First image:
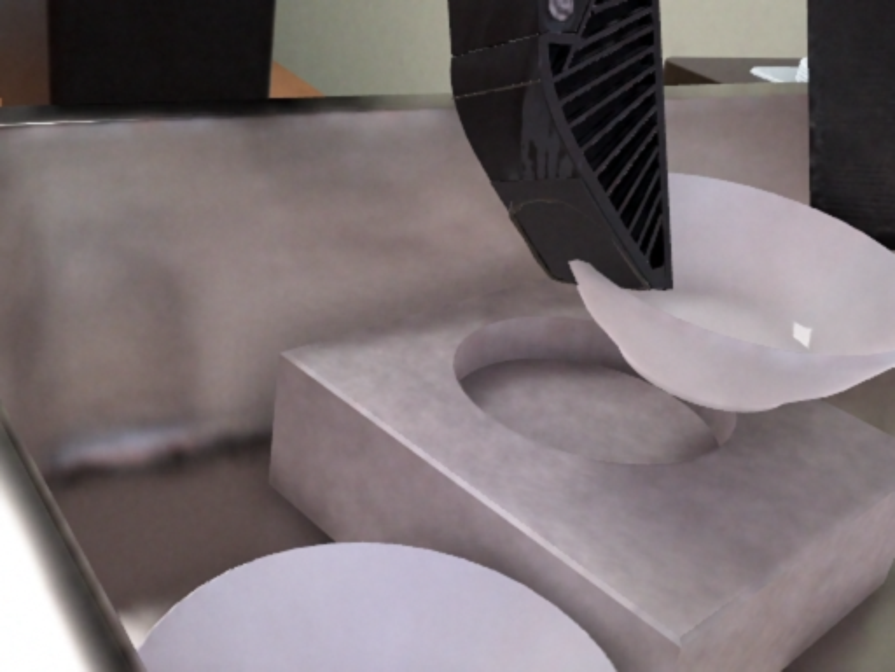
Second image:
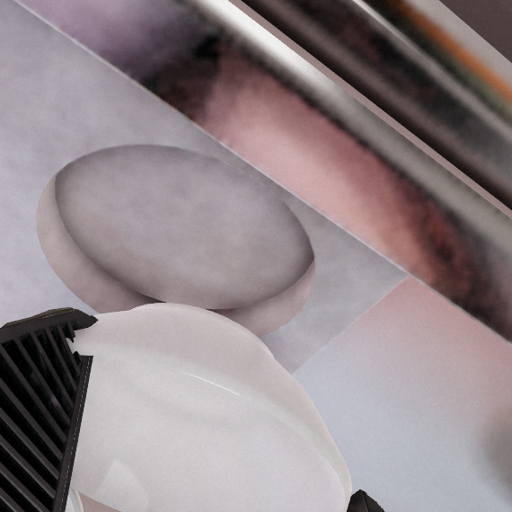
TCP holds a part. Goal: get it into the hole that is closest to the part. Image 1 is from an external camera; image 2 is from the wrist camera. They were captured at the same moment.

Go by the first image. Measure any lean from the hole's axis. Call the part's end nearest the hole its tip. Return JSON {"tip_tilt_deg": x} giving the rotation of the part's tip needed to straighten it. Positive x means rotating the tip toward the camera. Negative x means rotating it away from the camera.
{"tip_tilt_deg": 4.0}
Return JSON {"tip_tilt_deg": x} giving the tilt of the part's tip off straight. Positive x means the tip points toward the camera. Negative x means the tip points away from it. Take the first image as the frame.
{"tip_tilt_deg": -4.0}
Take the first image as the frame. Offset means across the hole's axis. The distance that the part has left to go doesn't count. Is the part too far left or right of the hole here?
right
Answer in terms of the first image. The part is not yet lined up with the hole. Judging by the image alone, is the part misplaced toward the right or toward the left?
Toward the right
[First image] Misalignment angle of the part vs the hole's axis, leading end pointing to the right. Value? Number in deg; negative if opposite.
-2.7
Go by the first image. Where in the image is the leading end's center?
[705, 357]
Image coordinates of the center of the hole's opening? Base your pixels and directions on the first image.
[594, 381]
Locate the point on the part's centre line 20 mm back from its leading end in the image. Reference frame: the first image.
[736, 269]
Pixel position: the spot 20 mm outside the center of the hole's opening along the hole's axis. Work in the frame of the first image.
[615, 292]
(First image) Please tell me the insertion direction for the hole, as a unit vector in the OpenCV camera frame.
[-0.14, 0.88, 0.45]
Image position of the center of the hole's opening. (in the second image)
[172, 258]
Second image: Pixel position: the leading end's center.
[195, 355]
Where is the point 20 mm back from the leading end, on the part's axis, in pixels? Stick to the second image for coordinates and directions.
[166, 442]
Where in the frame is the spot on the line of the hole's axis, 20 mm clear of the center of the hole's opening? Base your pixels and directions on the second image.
[146, 337]
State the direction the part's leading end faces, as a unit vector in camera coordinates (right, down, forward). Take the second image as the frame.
[0.26, -0.71, 0.65]
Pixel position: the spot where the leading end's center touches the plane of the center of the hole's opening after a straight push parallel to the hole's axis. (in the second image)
[203, 322]
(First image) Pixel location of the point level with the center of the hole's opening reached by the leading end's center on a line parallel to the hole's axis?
[693, 396]
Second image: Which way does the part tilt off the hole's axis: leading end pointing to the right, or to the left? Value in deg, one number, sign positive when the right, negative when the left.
3.1
